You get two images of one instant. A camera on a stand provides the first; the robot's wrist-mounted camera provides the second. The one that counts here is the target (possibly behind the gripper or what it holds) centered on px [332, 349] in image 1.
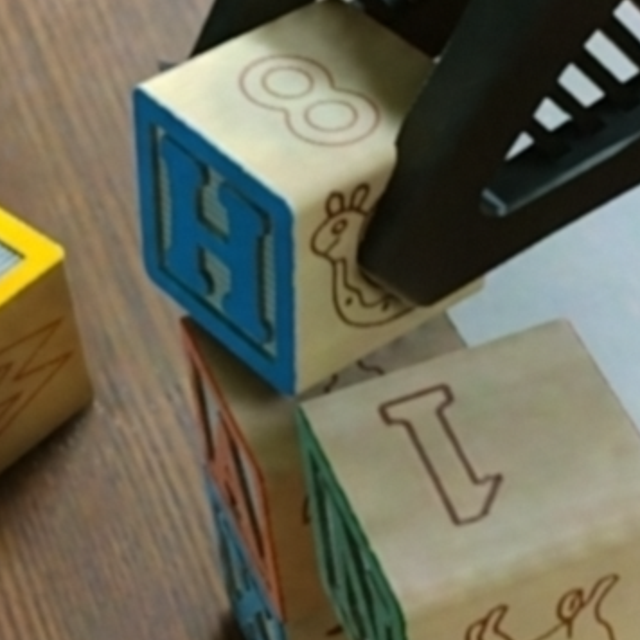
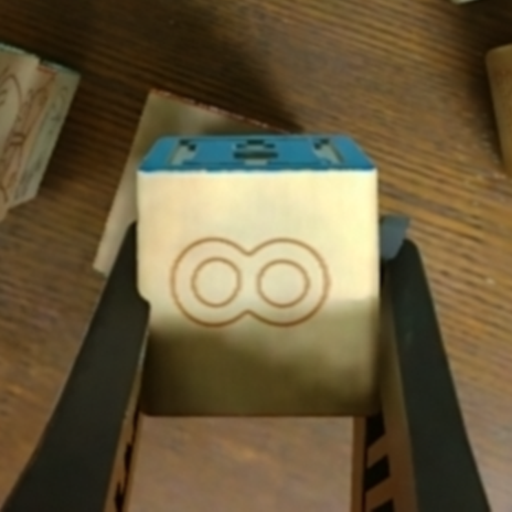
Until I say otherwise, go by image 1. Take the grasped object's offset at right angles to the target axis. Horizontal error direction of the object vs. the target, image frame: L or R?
L

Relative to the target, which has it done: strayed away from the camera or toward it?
away

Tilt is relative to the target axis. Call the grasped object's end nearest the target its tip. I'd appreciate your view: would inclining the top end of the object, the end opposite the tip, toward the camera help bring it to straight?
Yes

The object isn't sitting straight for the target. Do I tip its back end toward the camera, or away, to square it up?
Toward

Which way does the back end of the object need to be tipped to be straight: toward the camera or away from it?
The back end needs to be tipped toward the camera.

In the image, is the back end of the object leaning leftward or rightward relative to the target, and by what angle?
Rightward, 5°

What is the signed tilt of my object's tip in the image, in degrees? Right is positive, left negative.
-5°

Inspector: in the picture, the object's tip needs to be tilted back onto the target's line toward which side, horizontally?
Right

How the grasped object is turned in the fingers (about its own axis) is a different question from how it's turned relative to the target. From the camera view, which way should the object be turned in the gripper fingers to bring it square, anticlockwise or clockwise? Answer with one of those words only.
clockwise

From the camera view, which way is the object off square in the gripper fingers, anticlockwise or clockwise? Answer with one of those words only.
anticlockwise

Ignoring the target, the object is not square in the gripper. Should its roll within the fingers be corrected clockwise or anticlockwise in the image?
Clockwise

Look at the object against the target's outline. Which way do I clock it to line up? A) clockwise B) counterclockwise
A
